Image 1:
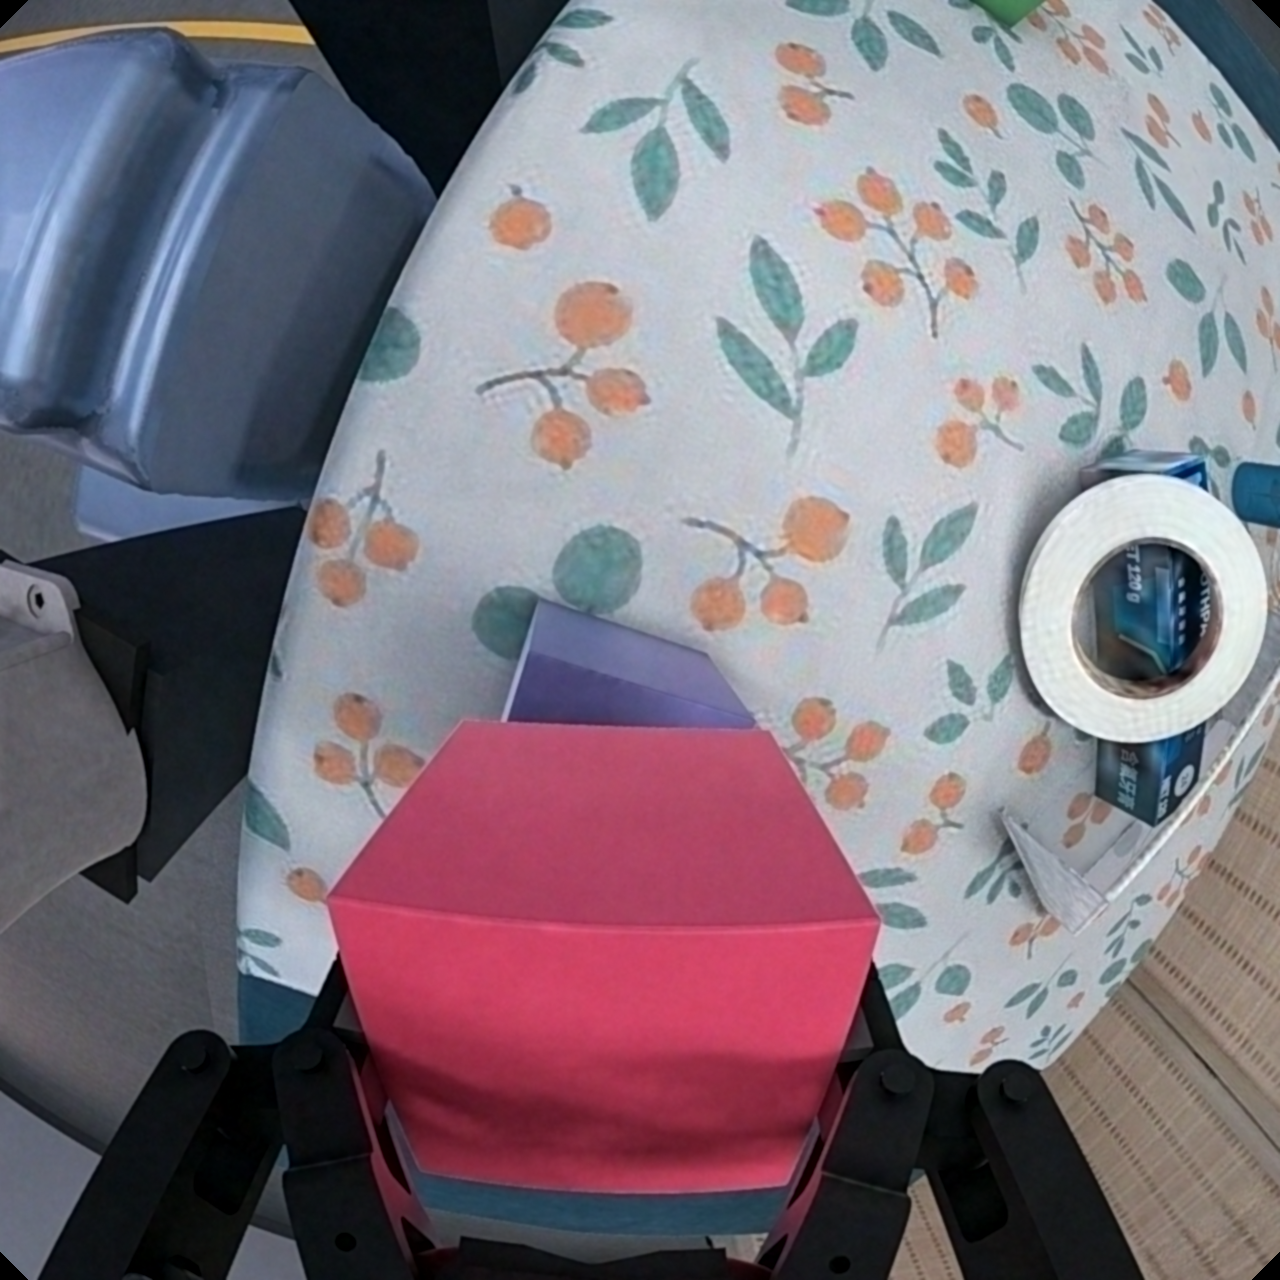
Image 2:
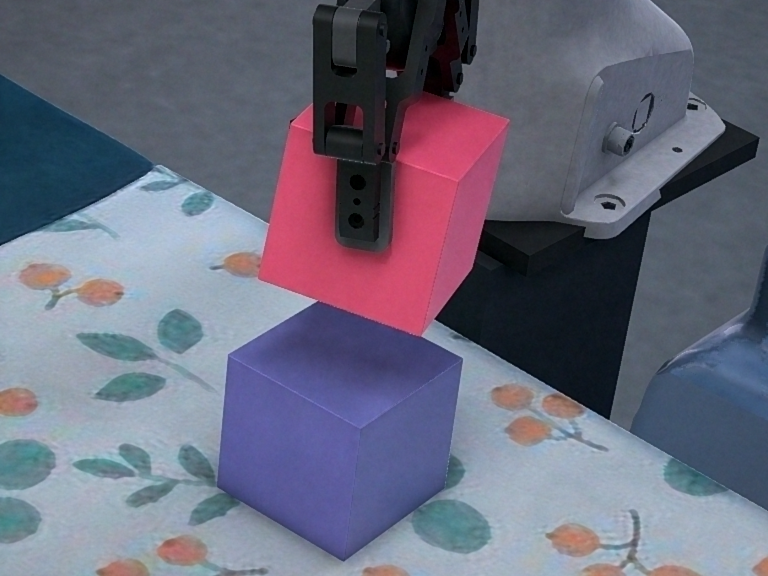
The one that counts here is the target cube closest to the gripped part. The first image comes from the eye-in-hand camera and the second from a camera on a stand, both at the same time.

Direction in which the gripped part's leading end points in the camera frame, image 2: [-0.20, 0.86, 0.47]

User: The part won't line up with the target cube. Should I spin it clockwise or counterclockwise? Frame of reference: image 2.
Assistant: Spin it 18° clockwise.
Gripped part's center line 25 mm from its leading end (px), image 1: (608, 923)
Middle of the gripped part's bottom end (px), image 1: (612, 860)
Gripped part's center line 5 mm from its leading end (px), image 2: (369, 263)
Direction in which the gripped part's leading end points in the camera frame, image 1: [-0.01, -0.21, 0.98]
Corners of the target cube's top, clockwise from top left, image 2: (226, 353), (333, 289), (465, 358), (360, 428)
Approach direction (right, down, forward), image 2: [-0.11, 0.83, 0.54]
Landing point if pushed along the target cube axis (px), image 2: (356, 356)

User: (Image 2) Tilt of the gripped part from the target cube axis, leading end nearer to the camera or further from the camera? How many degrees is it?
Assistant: Nearer, 5°

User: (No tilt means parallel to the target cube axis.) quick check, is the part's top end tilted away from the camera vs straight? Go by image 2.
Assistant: yes
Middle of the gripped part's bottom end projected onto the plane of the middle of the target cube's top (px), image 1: (603, 780)

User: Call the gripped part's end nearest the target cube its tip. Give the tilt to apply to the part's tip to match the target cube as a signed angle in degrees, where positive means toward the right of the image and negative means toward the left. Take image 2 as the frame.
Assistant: +5°
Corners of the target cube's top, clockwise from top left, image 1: (528, 648), (758, 720), (673, 900), (467, 851)
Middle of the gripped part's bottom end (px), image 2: (367, 274)

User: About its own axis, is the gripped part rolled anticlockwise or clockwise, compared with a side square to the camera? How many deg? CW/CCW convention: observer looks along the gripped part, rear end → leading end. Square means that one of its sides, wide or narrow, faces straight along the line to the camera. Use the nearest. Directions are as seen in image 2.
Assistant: Clockwise, 13°
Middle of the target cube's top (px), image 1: (607, 791)
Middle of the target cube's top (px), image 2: (346, 355)

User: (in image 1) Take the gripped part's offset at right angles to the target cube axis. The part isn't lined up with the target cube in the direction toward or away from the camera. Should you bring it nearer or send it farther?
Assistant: Farther
